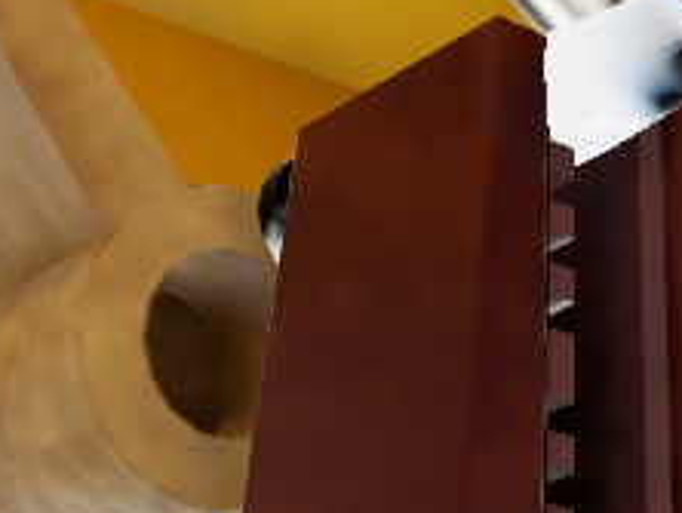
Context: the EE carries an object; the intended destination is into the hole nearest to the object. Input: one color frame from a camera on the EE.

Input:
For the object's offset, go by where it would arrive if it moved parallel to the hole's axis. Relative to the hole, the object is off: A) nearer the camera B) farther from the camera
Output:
B
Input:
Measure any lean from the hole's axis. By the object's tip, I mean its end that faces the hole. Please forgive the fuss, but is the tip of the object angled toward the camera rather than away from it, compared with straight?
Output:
Yes
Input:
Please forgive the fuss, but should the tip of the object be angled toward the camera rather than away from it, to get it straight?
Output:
No
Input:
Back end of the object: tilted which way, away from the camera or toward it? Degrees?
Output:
Away from the camera, 4°
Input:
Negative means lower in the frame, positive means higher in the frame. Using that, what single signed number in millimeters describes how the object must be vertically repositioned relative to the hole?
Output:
-5.5 mm
